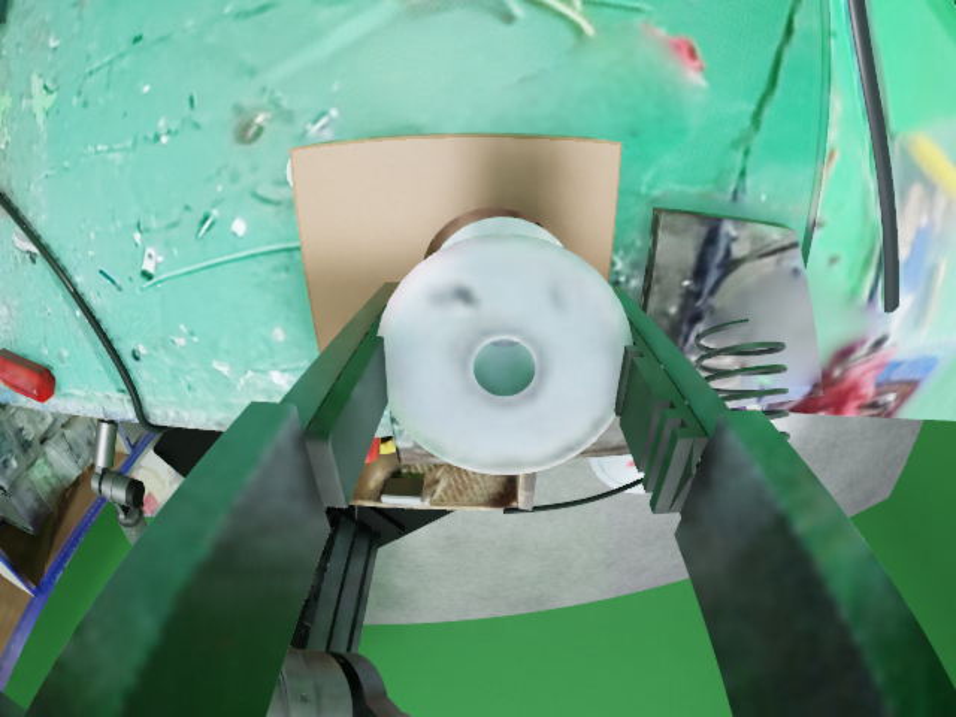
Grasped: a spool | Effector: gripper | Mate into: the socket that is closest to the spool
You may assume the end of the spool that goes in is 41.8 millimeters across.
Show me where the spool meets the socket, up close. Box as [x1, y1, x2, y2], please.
[270, 150, 710, 590]
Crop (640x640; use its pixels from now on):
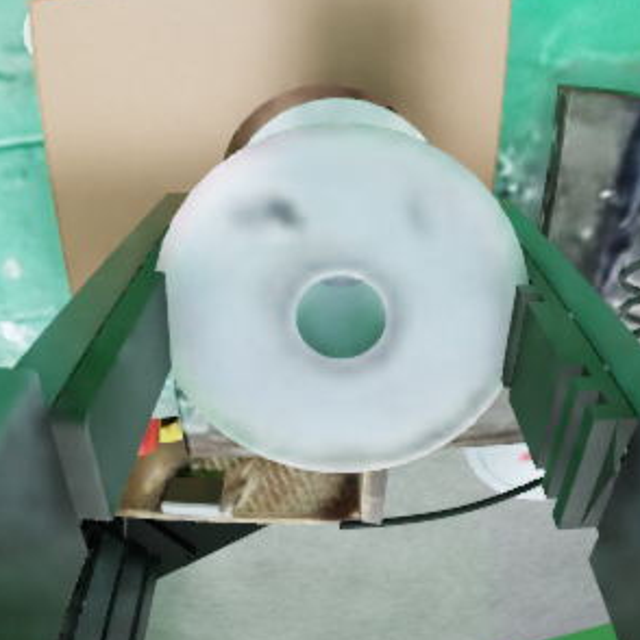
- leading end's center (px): [338, 208]
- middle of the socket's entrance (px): [324, 187]
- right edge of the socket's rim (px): [428, 180]
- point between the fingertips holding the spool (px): [338, 234]
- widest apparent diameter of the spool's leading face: 220 px
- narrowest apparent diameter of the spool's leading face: 213 px
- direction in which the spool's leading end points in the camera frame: [0.04, -0.34, 0.94]
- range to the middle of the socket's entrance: 13.2 cm
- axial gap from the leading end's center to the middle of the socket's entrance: 12.4 mm
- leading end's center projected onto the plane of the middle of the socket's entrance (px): [336, 186]
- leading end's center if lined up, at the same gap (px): [325, 209]

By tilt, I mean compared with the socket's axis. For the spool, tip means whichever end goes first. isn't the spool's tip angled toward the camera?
no

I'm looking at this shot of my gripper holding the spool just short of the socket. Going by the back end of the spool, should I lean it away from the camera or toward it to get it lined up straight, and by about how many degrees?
Away from the camera, 11°
